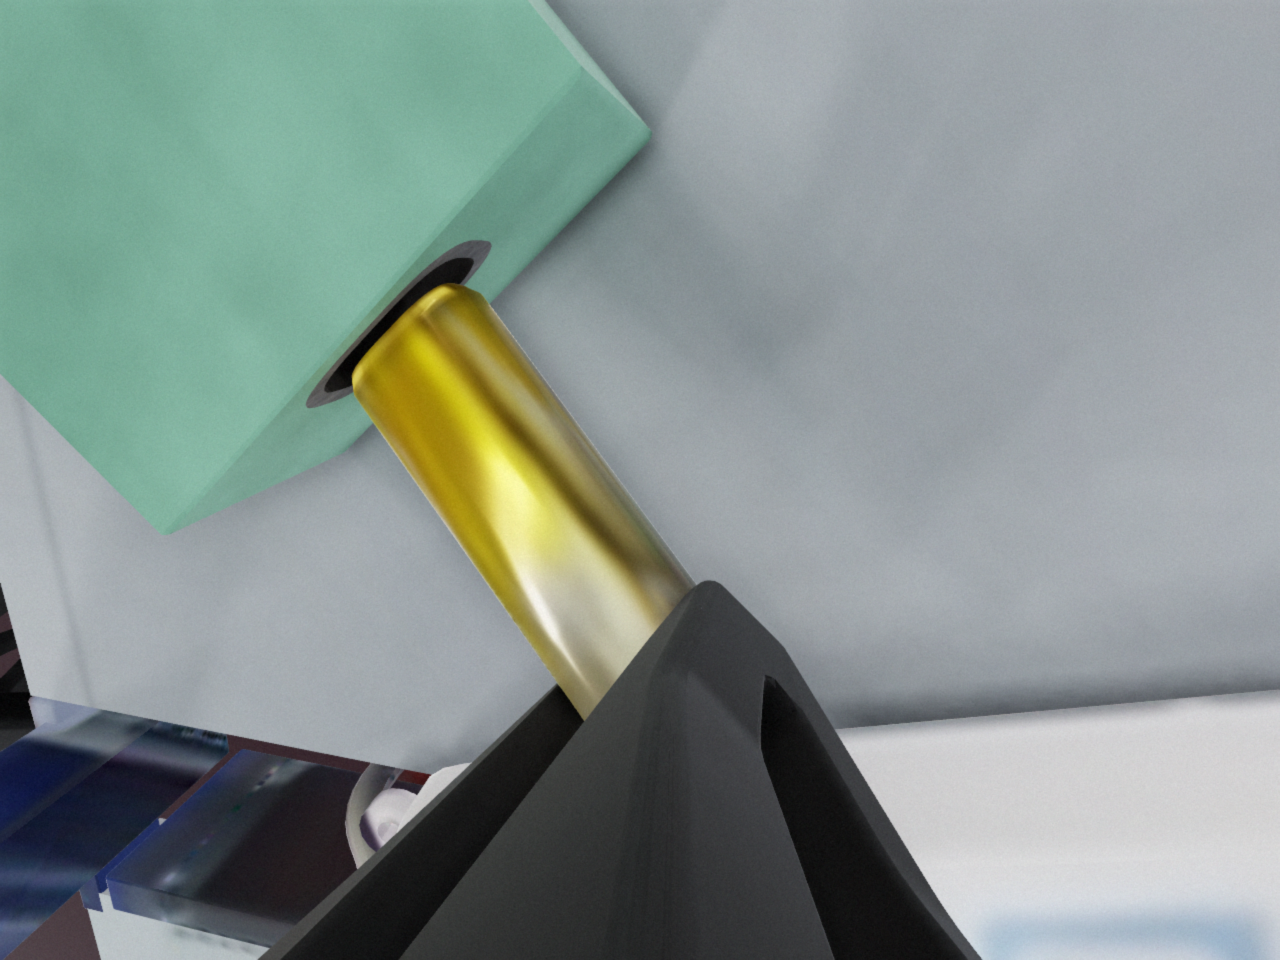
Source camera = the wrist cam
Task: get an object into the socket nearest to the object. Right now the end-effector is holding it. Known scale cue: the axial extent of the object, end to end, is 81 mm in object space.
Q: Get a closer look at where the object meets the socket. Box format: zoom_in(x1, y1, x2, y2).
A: zoom_in(120, 220, 680, 780)
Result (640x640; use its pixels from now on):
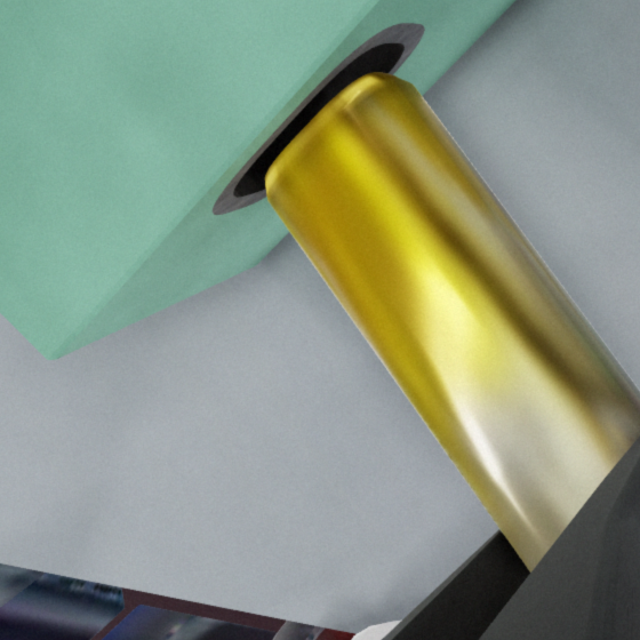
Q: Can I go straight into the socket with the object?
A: No. Tilt the object's back end 5.9 deg to the right and 11.6 deg away from the viewer, pivoting on its leading end. Then push it straight in.
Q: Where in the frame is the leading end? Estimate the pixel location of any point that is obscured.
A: [328, 127]
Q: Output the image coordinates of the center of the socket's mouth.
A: [319, 121]
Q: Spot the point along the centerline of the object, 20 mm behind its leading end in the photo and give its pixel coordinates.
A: [432, 270]
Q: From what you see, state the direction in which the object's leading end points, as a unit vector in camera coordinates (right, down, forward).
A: [-0.59, -0.80, 0.10]
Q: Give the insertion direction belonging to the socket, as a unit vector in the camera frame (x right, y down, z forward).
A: [-0.66, -0.75, -0.12]
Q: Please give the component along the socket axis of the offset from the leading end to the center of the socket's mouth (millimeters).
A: 1.1
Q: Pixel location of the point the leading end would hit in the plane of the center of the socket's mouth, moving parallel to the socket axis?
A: [321, 120]
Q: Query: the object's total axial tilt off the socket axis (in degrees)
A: 13.0
